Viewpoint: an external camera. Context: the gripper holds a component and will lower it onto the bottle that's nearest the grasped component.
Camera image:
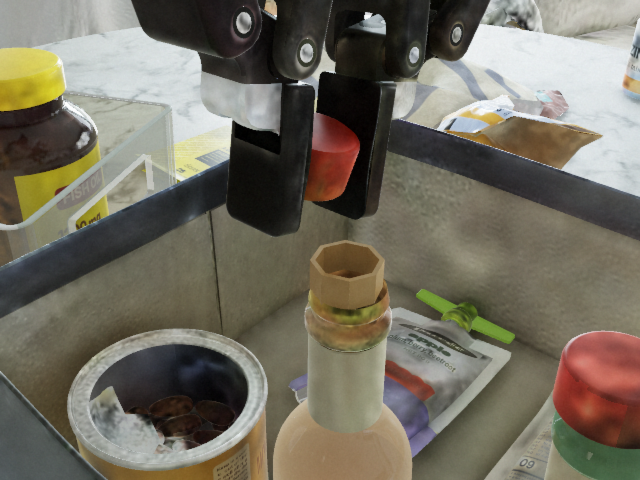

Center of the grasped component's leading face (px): (302, 175)
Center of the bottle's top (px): (347, 260)
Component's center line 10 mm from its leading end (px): (312, 142)
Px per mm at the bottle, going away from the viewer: 2.0
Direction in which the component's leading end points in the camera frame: [-0.28, 0.81, 0.52]
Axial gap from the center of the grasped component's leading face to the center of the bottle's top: 27 mm
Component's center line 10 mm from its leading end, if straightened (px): (302, 141)
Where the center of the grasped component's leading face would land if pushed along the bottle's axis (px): (301, 260)
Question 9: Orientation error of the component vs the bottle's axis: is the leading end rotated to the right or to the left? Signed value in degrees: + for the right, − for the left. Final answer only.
-15
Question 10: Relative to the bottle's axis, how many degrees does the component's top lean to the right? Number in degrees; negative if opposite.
15
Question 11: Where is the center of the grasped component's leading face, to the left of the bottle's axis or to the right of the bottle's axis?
Left
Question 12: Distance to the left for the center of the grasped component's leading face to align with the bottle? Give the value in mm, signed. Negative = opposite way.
-13
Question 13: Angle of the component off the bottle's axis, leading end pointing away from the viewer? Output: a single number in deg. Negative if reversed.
0
